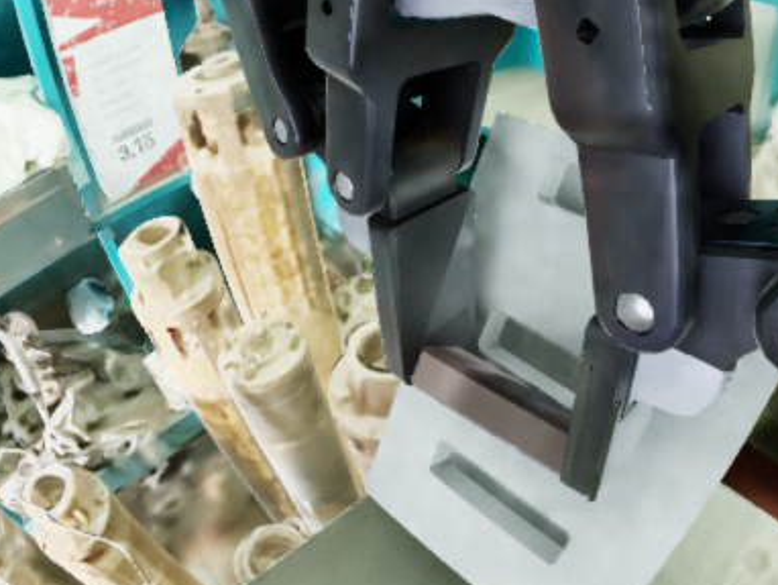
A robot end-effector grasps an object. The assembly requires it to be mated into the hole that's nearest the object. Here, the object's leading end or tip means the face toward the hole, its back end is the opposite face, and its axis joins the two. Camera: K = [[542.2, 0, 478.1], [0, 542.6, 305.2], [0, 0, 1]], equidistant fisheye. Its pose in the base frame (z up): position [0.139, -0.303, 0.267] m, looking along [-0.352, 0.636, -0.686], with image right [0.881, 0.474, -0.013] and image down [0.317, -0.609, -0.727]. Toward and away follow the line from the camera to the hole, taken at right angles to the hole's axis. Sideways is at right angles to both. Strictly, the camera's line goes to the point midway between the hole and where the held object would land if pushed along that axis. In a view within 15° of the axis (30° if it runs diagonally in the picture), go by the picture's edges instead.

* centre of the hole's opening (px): (556, 372)
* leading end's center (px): (519, 403)
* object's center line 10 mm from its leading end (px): (497, 406)
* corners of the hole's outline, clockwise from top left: (492, 305), (650, 399), (625, 444), (475, 348)
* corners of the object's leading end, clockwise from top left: (457, 345), (609, 427), (589, 467), (442, 381)
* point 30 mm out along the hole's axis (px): (473, 400)
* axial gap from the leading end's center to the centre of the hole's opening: 6 mm
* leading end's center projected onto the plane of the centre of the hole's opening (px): (533, 398)
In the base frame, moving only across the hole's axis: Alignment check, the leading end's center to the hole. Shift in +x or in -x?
+x
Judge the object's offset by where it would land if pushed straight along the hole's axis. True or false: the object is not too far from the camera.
False
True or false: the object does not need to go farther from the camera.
True
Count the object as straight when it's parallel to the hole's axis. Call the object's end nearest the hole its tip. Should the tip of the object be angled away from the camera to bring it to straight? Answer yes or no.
no
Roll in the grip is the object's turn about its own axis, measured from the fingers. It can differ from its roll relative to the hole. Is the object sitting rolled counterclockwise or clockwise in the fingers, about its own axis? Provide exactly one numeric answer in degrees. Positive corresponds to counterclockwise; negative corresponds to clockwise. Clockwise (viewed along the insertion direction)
+1
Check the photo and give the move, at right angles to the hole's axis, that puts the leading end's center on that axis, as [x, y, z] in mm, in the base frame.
[3.2, 3.6, 6.6]
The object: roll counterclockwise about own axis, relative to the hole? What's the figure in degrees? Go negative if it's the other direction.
+4
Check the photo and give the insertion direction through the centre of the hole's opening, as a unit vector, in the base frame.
[0.20, 0.82, -0.54]
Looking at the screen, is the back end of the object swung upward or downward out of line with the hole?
upward
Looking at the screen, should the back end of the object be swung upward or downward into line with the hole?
downward
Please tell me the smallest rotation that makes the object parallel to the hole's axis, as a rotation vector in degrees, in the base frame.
[10, -3, -1]
